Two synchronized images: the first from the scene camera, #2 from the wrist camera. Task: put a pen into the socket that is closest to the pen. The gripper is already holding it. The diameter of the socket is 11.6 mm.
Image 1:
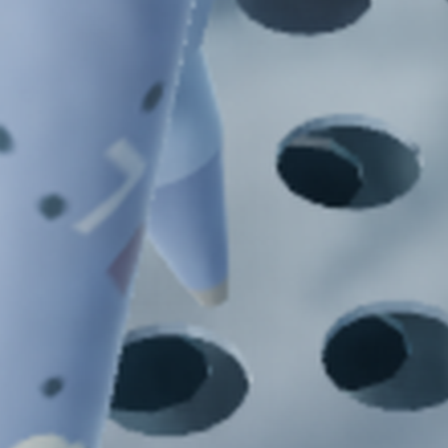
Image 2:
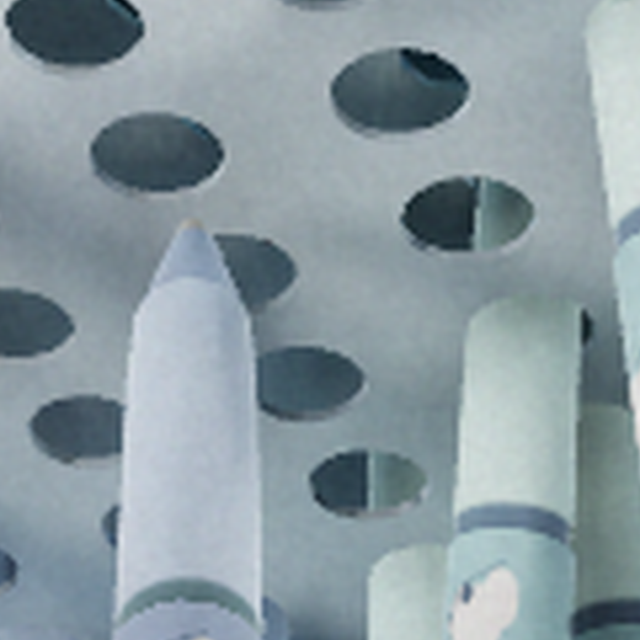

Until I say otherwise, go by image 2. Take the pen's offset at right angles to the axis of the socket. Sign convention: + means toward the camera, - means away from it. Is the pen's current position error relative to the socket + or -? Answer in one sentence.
The error is -.
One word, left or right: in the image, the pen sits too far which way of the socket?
right
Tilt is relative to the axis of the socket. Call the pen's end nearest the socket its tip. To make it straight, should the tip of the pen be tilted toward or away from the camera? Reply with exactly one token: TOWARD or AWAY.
TOWARD
